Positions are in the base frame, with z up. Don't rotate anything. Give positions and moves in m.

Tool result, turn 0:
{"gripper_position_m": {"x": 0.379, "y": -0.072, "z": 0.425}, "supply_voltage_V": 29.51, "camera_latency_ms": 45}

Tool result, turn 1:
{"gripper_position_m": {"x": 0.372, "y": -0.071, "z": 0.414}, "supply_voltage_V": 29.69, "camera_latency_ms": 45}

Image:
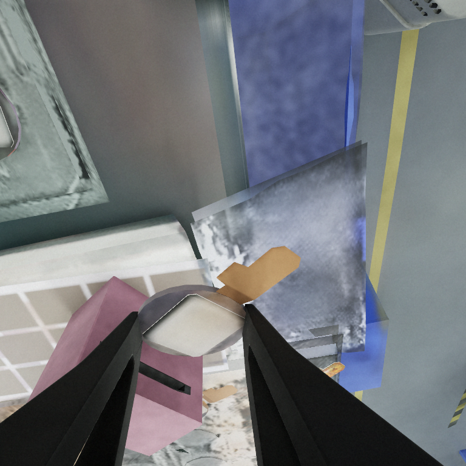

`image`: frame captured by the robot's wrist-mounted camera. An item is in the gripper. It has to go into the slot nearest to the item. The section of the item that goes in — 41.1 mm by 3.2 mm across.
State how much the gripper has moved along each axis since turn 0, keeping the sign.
{"x": -0.007, "y": 0.001, "z": -0.011}
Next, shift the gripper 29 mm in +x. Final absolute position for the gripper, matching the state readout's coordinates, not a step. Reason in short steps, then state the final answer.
Now at {"x": 0.372, "y": -0.071, "z": 0.414}
Move by {"x": 0.029, "y": 0.000, "z": 0.000}
x: 0.372 + 0.029 = 0.401
y: -0.071 + 0.000 = -0.071
z: 0.414 + 0.000 = 0.414
Answer: {"x": 0.401, "y": -0.071, "z": 0.414}
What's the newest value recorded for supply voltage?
29.69 V
